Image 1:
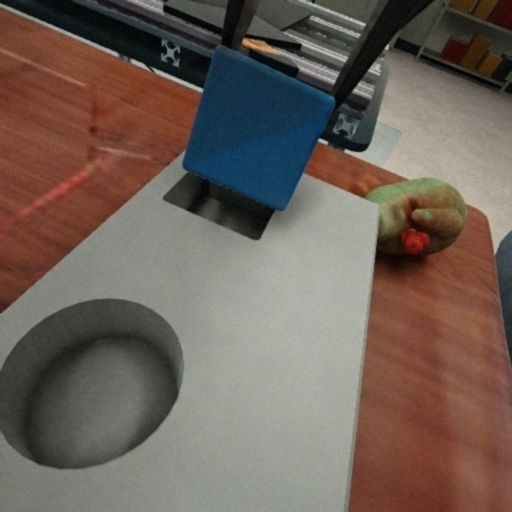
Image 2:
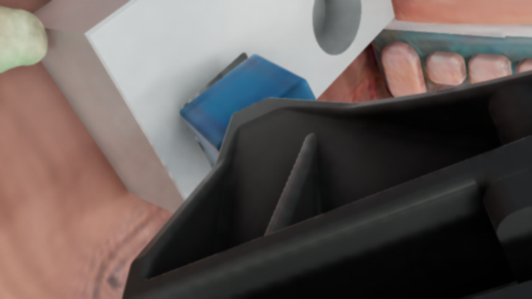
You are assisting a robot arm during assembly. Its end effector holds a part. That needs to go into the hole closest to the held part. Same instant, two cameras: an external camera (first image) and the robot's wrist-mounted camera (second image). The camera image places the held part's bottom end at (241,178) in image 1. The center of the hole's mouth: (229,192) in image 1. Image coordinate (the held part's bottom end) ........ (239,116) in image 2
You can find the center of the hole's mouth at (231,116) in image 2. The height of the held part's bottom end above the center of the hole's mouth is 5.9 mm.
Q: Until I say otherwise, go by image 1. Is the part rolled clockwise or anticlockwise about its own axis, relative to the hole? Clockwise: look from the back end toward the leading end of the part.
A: anticlockwise

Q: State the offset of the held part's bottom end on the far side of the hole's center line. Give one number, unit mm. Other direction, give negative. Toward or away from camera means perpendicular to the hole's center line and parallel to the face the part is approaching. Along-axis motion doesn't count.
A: 0.7

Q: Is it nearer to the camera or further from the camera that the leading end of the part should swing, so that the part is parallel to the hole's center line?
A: further
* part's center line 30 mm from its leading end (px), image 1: (280,78)
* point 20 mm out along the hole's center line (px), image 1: (242,136)
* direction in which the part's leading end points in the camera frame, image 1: [-0.37, 0.81, 0.46]
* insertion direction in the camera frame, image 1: [-0.24, 0.65, 0.72]
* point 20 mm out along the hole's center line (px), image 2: (275,127)
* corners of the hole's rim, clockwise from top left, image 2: (180,108), (245,50), (275,123), (219,181)
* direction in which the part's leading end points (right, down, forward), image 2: [-0.47, -0.37, 0.80]
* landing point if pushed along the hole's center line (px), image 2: (226,113)
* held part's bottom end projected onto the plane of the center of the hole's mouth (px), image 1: (237,193)
